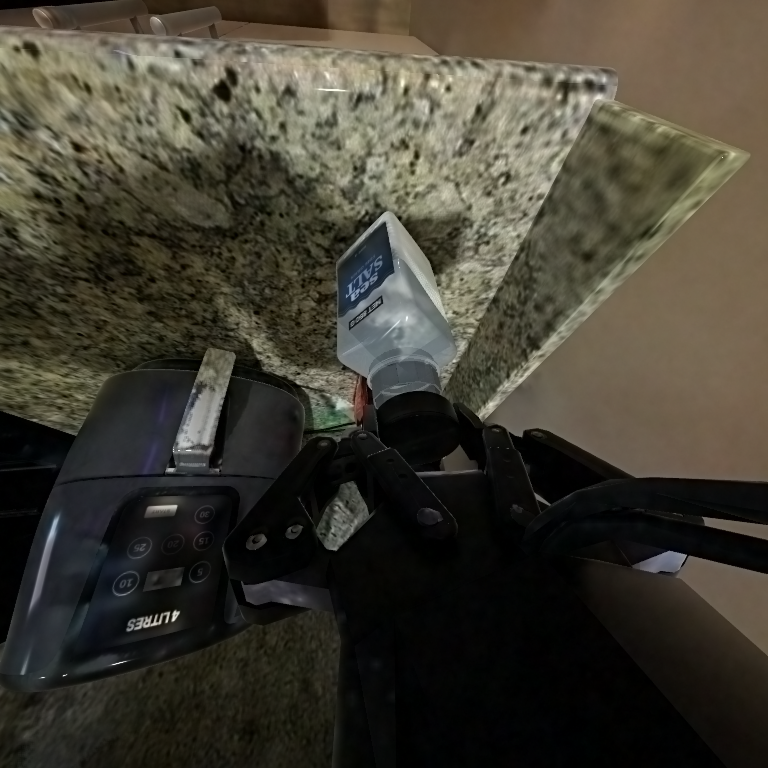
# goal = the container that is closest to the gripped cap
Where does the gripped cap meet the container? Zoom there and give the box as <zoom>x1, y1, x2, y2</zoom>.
<zoom>310, 310, 470, 470</zoom>
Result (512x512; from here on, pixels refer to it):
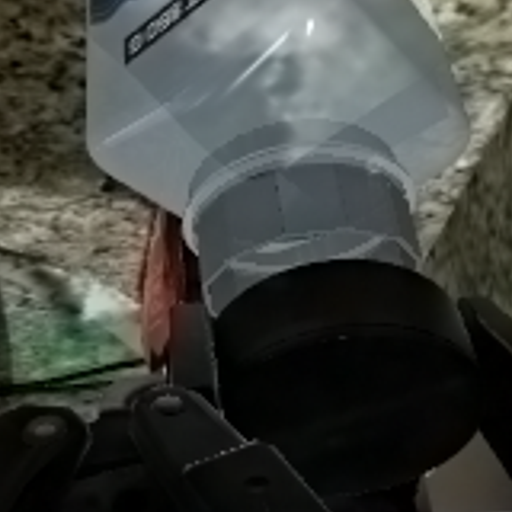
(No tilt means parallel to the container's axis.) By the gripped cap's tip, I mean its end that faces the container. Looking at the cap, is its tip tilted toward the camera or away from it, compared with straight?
away
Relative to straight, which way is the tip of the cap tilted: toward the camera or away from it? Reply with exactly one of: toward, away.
away
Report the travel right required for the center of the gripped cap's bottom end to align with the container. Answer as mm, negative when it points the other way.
-2.1
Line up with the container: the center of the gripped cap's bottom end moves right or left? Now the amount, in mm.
Left, 2.1 mm
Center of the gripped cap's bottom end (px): (333, 349)
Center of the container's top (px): (312, 287)
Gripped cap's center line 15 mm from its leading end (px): (344, 409)
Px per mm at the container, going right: 4.5
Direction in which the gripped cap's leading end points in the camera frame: [-0.06, -0.68, 0.73]
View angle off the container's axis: 63°
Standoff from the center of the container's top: 15.3 mm
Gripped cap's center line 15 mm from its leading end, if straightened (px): (345, 418)
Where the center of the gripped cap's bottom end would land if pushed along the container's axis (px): (321, 286)
